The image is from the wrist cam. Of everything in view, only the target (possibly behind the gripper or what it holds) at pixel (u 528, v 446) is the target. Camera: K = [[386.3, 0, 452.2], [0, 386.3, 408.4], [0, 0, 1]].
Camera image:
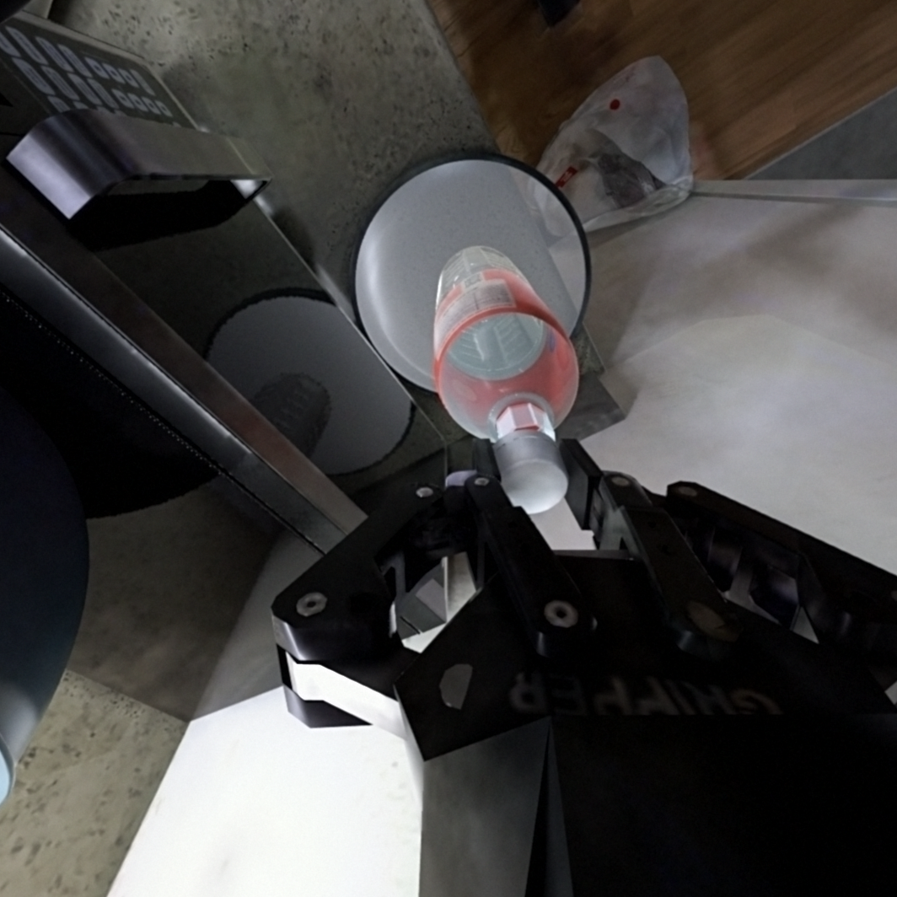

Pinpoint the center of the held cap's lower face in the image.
(523, 457)
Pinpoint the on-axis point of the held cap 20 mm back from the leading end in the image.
(531, 489)
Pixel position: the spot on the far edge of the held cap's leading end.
(530, 481)
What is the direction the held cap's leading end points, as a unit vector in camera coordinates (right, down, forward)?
[-0.02, -0.54, 0.84]
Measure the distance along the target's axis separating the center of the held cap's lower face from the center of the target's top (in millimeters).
3.5 mm
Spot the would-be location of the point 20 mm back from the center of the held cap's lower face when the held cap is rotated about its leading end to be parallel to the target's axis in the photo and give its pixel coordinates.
(531, 488)
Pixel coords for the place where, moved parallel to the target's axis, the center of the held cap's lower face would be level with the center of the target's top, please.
(521, 452)
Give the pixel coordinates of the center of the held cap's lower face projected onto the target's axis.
(529, 451)
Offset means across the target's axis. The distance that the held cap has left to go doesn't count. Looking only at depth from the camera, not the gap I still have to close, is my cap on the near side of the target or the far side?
It's on the far side.
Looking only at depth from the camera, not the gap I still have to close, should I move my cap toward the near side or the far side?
Toward the near side.
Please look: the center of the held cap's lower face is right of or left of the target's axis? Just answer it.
left
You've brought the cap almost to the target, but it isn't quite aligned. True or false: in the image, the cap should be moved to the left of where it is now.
False
